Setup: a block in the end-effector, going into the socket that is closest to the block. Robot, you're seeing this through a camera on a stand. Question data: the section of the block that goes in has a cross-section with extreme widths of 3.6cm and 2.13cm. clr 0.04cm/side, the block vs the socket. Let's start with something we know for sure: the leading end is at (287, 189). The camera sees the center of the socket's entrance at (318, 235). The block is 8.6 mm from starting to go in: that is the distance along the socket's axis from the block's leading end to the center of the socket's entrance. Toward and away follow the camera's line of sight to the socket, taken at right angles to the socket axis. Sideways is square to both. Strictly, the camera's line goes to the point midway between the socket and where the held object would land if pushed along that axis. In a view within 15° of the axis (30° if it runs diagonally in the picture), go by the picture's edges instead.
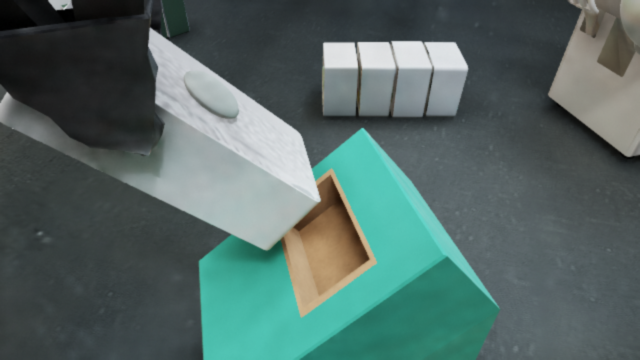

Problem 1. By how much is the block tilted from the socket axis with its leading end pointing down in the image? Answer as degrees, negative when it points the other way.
-7
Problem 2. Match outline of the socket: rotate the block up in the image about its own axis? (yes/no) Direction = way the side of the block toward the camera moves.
Yes
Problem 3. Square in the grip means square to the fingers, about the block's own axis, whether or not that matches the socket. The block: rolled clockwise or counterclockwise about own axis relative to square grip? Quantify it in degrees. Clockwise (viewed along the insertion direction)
Clockwise, 1°
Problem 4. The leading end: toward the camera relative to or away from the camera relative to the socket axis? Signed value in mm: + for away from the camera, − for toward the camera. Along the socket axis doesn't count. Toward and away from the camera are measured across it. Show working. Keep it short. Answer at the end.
Leading end at (287, 189), socket at (318, 235)
Gap along the axis ≈ 8.6 mm
Pushed straight in, it lands at (304, 203)
Its miss has a component of 29.8 px away from the camera
Scale that way ≈ 2.09 px/mm
Offset = 29.8 / 2.09 = 14.3 mm
Answer: 14.3
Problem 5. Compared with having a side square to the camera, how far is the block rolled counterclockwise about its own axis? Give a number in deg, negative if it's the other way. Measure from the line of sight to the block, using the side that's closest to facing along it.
-27
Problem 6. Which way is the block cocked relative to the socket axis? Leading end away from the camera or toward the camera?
Toward
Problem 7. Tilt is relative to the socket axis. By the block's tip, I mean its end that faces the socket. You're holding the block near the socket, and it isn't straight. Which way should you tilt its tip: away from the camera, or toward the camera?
away
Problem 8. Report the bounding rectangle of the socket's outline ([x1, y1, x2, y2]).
[278, 174, 369, 308]
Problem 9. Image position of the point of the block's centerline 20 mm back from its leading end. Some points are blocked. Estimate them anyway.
(233, 156)
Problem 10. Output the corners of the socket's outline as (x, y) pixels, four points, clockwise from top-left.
(278, 216), (330, 174), (369, 259), (302, 308)
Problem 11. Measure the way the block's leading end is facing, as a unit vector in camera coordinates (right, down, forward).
[0.71, 0.46, 0.52]
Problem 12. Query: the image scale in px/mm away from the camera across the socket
2.3
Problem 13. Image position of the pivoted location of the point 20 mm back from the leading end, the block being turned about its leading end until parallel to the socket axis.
(240, 150)
